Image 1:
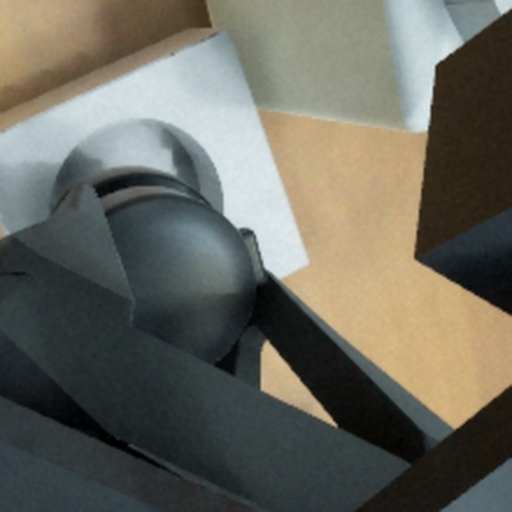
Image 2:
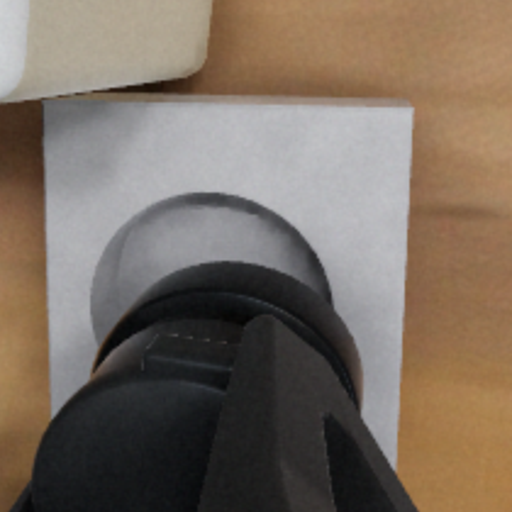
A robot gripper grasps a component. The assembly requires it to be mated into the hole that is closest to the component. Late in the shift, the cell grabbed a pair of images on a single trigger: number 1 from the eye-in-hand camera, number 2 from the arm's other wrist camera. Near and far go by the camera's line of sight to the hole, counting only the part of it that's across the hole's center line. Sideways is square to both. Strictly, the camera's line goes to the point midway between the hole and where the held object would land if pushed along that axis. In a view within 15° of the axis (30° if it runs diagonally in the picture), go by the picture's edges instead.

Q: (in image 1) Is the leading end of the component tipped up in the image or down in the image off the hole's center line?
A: up
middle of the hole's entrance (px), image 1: (139, 210)
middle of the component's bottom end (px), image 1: (129, 254)
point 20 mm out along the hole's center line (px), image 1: (167, 224)
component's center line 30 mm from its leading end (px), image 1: (159, 293)
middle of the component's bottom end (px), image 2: (234, 377)
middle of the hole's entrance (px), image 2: (207, 313)
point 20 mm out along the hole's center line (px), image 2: (179, 355)
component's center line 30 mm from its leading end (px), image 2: (196, 492)
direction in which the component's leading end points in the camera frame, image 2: [0.19, -0.26, 0.95]
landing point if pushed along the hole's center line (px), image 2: (242, 359)
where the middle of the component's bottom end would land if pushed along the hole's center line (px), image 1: (119, 247)
